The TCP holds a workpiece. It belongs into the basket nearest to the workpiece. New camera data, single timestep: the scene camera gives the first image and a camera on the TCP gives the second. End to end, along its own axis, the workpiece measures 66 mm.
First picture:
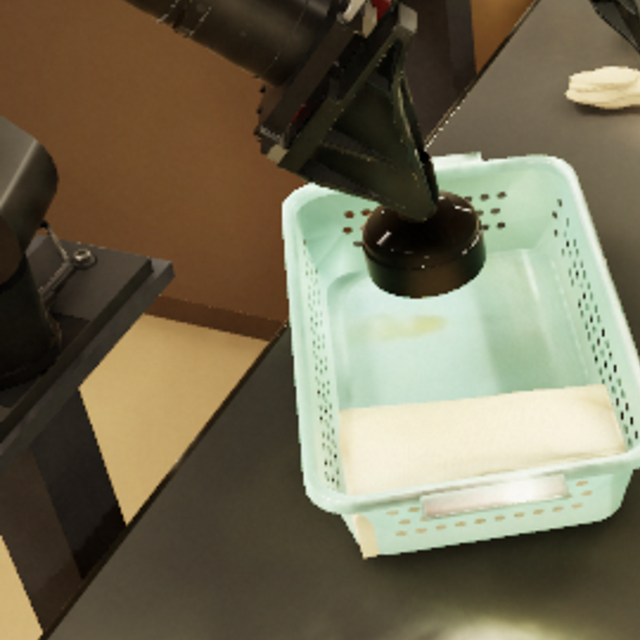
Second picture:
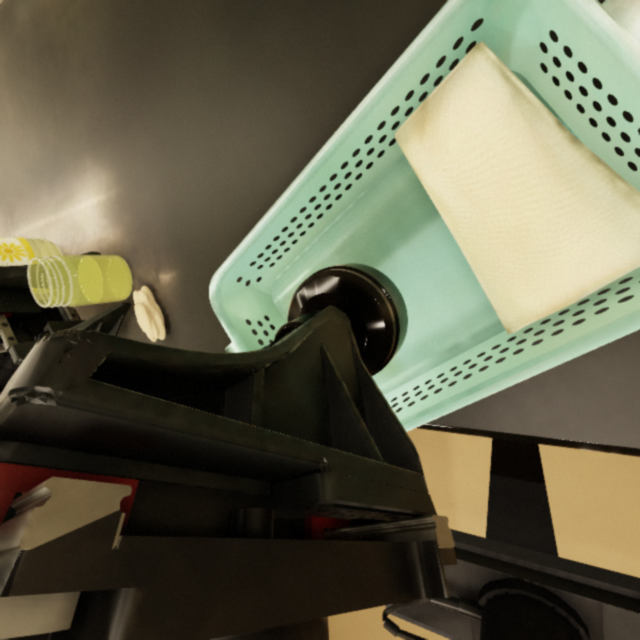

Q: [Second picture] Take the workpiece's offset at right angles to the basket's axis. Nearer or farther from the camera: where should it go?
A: nearer

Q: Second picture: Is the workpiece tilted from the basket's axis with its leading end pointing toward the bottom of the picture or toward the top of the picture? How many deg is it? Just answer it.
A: 4 degrees up
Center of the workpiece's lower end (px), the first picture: (427, 261)
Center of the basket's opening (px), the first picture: (455, 305)
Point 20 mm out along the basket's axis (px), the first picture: (452, 276)
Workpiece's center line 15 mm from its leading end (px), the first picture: (423, 239)
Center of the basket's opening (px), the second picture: (383, 275)
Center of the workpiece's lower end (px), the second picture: (353, 317)
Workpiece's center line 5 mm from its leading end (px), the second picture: (350, 319)
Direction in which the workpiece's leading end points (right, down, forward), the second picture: [0.46, -0.23, 0.86]
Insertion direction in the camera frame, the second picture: [0.49, -0.17, 0.85]
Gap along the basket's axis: 12 mm
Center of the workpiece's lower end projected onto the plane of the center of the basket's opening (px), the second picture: (361, 314)
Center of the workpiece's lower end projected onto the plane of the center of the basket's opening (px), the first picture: (429, 279)

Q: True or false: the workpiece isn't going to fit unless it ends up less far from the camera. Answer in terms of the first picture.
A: True

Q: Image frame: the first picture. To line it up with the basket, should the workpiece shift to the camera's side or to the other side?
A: the camera's side

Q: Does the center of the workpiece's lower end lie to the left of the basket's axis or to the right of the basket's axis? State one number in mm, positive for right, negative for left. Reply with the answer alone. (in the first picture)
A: -12
